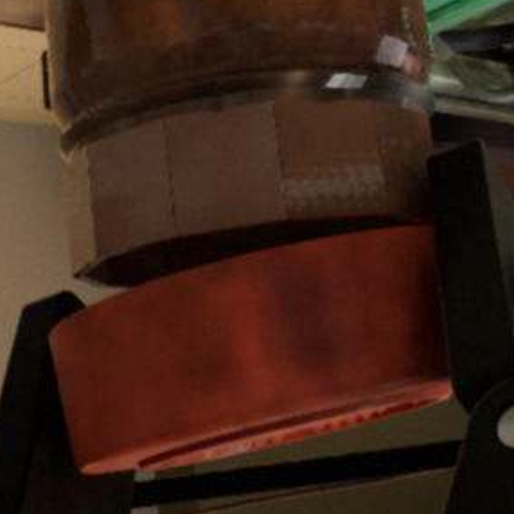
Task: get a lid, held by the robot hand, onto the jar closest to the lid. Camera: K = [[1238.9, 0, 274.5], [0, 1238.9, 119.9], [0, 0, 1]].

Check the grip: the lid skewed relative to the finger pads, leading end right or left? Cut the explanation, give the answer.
right
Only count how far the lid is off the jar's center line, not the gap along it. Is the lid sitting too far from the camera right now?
No
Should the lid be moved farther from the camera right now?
Yes
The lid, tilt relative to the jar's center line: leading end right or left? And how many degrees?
left, 6.0°
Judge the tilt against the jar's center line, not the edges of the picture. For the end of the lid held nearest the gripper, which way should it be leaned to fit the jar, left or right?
left
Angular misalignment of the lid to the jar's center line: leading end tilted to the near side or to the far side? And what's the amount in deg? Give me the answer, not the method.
far side, 1.6°
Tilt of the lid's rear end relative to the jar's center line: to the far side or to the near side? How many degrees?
near side, 1.6°
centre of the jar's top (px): [263, 256]
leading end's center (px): [266, 290]
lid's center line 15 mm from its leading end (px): [293, 406]
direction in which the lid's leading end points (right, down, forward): [-0.23, -0.93, 0.28]
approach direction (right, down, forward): [-0.13, -0.96, 0.26]
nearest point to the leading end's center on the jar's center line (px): [267, 293]
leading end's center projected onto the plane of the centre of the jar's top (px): [261, 252]
